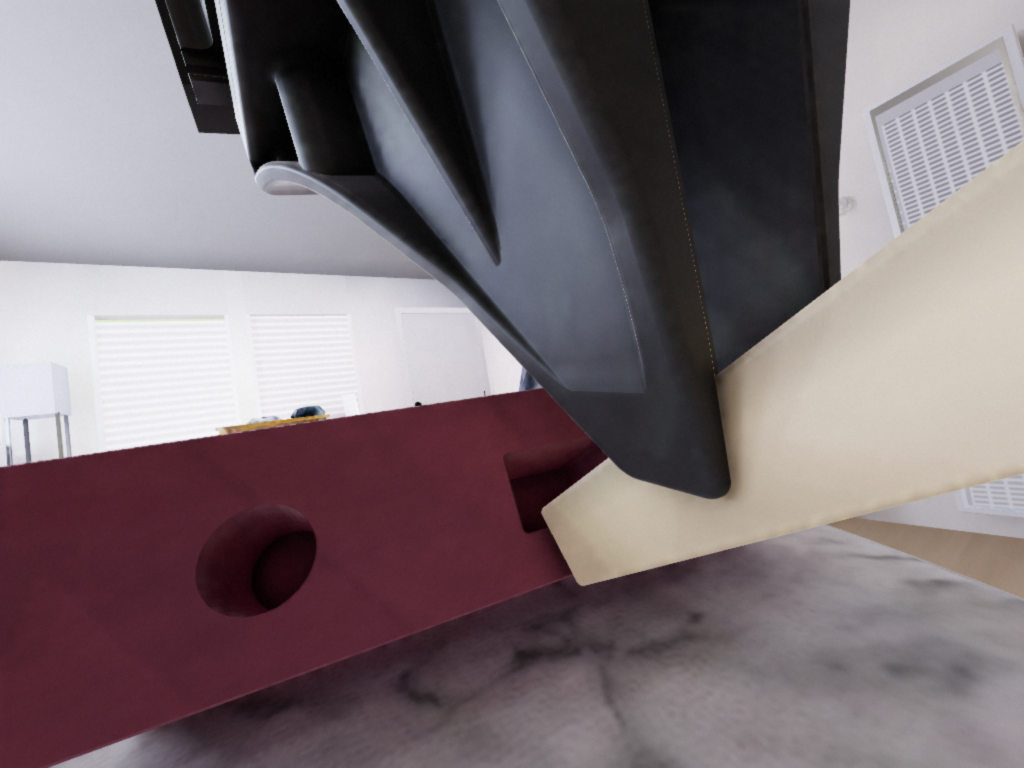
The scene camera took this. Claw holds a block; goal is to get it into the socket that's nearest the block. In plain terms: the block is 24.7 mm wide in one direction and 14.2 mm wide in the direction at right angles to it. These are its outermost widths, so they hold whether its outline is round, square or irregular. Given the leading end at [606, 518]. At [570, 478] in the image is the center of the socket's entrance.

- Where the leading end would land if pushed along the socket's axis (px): [594, 522]
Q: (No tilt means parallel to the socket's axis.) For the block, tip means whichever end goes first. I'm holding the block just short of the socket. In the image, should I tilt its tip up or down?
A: Up
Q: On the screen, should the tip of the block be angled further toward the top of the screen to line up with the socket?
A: Yes
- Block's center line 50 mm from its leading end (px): [885, 375]
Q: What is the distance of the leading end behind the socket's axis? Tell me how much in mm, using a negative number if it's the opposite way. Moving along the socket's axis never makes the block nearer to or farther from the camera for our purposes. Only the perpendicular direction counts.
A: 0.2
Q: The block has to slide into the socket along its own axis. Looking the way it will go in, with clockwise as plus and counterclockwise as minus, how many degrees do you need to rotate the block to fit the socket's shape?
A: +10.7°
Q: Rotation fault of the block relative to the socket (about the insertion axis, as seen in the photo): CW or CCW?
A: CCW
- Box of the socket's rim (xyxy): [501, 431, 636, 534]
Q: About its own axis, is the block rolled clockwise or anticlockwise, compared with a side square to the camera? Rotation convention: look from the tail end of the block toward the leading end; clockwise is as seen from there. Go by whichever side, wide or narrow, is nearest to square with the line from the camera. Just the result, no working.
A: Anticlockwise
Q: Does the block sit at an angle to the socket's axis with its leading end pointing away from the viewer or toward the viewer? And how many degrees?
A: Toward, 2.9°
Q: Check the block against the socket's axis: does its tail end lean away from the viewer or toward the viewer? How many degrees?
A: Away, 2.9°
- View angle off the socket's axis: 29.1°
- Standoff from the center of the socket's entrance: 5.1 mm
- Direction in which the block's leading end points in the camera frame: [-0.30, 0.53, 0.79]
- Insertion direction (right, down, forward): [-0.28, 0.47, 0.84]
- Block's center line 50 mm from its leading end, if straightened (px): [898, 408]
